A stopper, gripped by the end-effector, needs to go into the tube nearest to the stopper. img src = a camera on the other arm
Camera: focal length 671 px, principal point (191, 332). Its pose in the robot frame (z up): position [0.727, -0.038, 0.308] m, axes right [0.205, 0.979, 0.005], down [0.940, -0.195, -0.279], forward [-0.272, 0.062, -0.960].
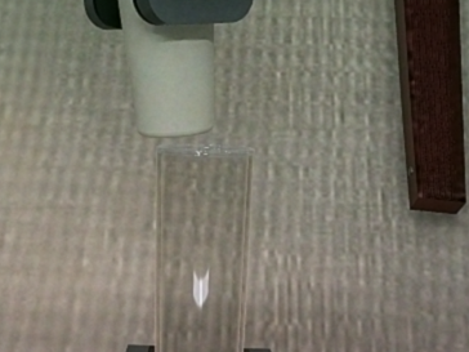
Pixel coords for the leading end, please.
(175, 132)
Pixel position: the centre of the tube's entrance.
(205, 147)
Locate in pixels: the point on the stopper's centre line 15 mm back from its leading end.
(170, 56)
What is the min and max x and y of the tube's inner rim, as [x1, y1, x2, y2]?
[162, 144, 247, 150]
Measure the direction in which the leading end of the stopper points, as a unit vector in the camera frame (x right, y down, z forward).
[0.06, 0.91, 0.41]
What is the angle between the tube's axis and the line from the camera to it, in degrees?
86
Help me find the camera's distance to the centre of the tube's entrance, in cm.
14.3 cm
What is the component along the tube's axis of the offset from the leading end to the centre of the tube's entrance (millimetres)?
2.3
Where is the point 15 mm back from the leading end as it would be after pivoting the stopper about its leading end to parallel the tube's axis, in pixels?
(177, 56)
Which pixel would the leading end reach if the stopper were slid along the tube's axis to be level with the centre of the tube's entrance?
(175, 144)
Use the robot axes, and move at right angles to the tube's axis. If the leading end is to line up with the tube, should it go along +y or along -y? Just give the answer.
+y
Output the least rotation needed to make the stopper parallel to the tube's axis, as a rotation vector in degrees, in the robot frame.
[-4, -4, -4]
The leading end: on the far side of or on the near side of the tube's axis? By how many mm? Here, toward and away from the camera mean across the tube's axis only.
Unclear from this view: probably between 6.0 mm to the near side and 10.0 mm to the far side. A closer look or another angle would help.
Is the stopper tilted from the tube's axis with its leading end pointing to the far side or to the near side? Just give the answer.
Far side
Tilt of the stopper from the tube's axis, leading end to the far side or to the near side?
Far side
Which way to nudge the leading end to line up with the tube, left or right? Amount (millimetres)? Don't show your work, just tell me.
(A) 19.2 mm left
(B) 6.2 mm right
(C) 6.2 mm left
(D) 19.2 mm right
B
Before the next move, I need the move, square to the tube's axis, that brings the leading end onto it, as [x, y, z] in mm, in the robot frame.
[5.3, 5.2, 5.6]
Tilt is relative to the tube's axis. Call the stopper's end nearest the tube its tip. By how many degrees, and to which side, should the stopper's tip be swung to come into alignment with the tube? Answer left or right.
5 degrees, left
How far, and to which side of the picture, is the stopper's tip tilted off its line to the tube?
5° to the right
